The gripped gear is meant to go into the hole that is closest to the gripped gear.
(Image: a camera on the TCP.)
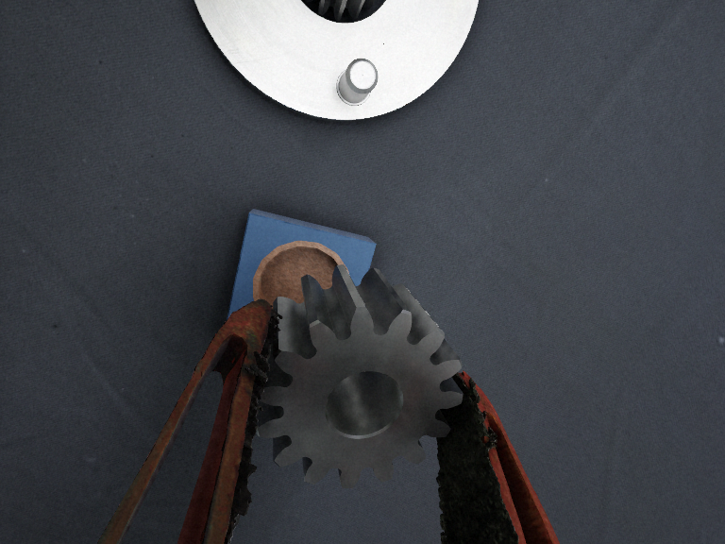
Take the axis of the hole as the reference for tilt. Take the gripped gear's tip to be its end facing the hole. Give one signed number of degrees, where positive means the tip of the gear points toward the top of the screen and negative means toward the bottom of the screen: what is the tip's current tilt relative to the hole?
6
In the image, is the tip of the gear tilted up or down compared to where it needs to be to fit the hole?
up
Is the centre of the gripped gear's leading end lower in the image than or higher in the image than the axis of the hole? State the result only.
Higher
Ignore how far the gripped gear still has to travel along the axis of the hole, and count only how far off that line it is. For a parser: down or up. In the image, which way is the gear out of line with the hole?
up
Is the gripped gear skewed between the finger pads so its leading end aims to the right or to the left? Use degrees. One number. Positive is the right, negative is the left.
0
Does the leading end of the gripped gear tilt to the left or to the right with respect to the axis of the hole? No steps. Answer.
Left
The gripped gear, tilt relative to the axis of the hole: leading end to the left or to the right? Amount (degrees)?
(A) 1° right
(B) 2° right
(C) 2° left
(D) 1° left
C
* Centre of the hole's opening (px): [302, 289]
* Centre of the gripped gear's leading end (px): [344, 343]
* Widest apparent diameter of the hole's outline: 87 px
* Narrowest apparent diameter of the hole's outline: 82 px
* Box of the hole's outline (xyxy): [258, 246, 345, 329]
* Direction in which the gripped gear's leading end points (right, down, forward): [-0.20, -0.33, 0.92]
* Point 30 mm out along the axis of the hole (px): [304, 308]
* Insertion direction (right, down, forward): [-0.17, -0.23, 0.96]
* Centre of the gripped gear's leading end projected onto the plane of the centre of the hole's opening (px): [317, 260]
